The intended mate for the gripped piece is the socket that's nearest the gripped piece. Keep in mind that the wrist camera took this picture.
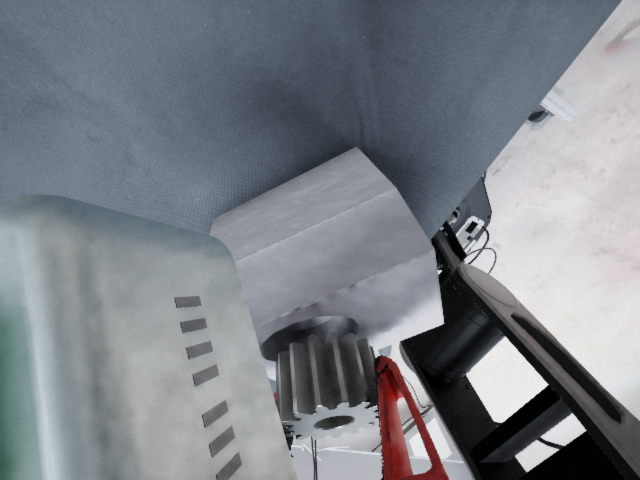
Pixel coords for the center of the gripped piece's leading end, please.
(324, 357)
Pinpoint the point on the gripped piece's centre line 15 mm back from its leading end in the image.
(330, 393)
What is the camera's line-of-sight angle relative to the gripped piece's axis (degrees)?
65
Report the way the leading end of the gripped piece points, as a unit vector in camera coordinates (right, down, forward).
[-0.13, -0.69, 0.71]
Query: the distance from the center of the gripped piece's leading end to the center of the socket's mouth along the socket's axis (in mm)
5.9
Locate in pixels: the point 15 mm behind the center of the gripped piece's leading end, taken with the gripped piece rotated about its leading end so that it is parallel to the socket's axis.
(334, 393)
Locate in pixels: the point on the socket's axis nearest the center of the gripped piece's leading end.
(314, 354)
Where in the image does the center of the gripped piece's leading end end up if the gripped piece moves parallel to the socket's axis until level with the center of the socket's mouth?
(321, 344)
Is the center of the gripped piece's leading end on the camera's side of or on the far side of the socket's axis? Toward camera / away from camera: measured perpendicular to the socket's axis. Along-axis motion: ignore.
Far side
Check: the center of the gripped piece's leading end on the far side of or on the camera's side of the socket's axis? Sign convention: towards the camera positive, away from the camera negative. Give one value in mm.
-6.5
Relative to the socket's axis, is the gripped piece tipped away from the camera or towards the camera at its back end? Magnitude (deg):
7° towards
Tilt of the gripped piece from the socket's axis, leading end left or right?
Right
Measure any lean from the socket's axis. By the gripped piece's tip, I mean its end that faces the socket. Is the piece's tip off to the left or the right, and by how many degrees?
The right, 6°
